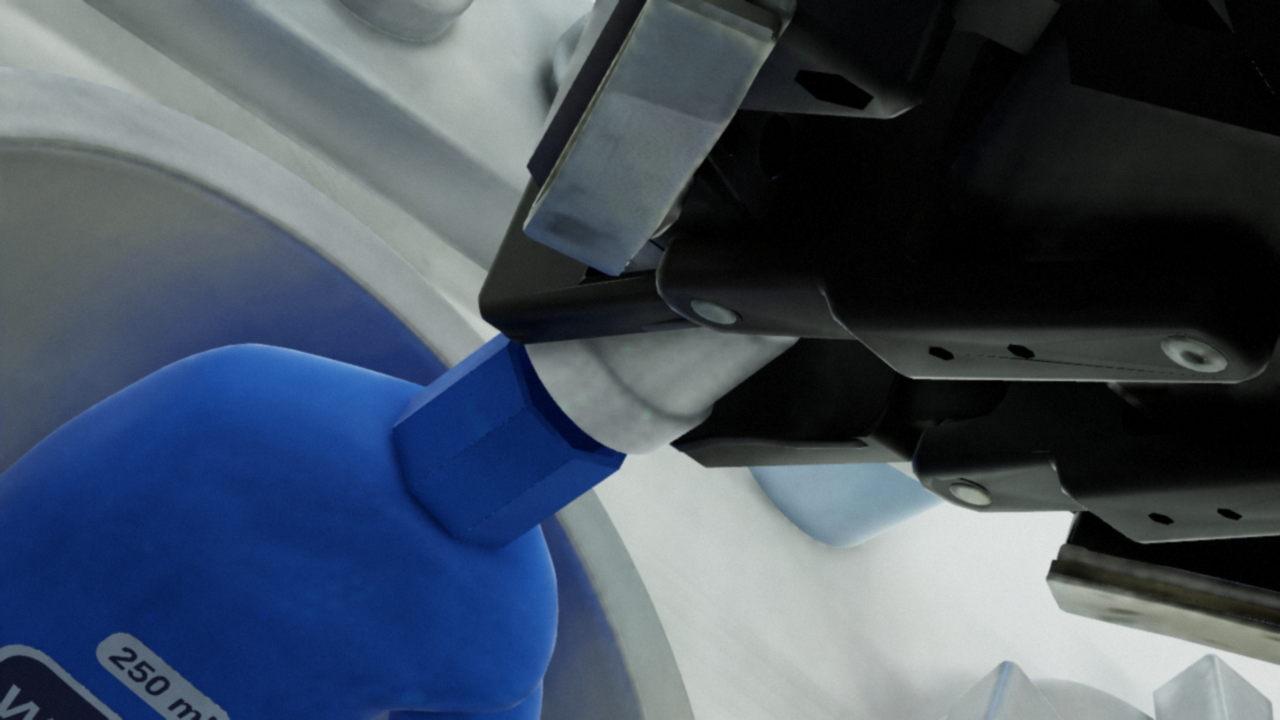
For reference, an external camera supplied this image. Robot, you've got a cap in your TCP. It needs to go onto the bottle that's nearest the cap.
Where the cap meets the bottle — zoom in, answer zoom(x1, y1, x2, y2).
zoom(410, 200, 750, 540)
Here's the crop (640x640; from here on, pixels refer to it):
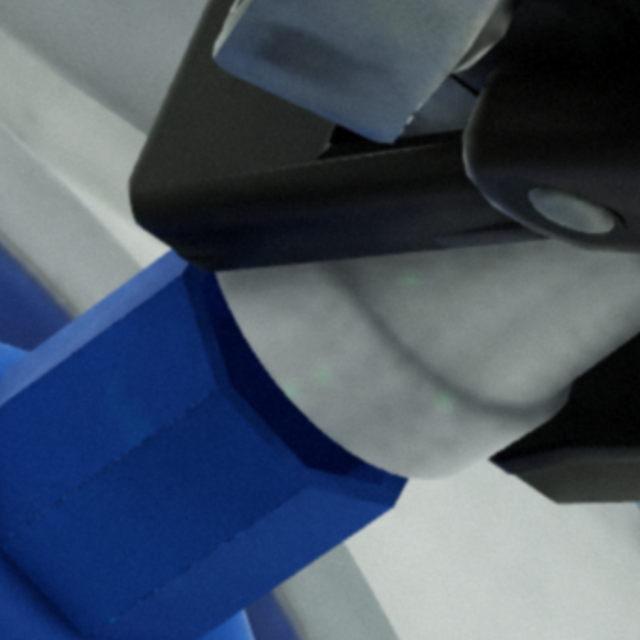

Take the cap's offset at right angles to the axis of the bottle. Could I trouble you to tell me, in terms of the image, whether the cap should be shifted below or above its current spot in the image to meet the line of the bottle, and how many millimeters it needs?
Below, 2 mm

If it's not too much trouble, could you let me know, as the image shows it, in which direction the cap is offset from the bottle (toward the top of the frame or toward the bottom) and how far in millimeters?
Toward the top of the frame, 2 mm

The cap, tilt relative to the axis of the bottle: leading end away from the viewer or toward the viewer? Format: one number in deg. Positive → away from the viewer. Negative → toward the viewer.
1

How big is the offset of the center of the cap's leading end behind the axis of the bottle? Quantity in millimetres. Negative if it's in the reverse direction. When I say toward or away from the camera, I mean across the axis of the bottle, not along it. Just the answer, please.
4

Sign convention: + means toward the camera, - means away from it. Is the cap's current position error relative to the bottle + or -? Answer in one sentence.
The error is -.

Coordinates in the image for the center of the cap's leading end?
(350, 292)

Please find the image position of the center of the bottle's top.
(308, 359)

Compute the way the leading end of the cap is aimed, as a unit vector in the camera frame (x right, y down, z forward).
[-0.72, 0.47, 0.52]

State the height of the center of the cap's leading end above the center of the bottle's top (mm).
3 mm

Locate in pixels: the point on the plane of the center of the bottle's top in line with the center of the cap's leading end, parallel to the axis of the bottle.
(318, 315)

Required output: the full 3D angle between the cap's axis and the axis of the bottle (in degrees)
2 deg
